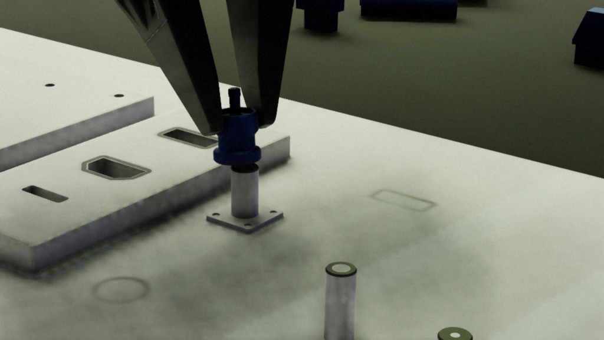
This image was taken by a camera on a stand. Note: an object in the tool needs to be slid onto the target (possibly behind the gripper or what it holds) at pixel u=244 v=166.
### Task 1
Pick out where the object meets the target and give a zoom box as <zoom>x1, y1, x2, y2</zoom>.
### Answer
<zoom>140, 40, 290, 190</zoom>
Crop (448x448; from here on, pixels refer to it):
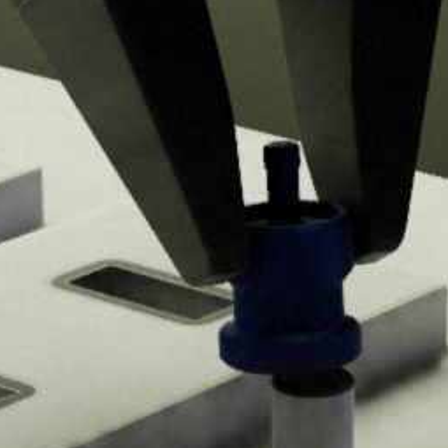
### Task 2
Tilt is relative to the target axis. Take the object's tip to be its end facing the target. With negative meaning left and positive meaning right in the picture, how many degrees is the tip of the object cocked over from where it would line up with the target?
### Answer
2°
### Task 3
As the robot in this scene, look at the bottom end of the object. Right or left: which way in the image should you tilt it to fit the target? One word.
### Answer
left
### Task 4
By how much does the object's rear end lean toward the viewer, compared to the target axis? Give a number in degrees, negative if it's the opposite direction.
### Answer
-6
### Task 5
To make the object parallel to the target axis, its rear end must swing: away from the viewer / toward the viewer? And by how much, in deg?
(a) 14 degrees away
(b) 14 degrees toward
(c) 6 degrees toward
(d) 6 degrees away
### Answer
c
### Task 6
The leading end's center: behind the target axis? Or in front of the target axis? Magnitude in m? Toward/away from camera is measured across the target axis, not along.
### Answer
Behind, 0.0019 m
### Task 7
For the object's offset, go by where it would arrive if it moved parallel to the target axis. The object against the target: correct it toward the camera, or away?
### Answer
toward the camera
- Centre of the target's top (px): x=312, y=377
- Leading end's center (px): x=291, y=356
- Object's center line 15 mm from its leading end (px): x=284, y=211
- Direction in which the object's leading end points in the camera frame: [0.03, 0.96, 0.27]
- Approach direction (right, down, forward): [-0.02, 0.93, 0.37]
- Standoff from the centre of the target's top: 0.0014 m
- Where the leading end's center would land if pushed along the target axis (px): x=291, y=370
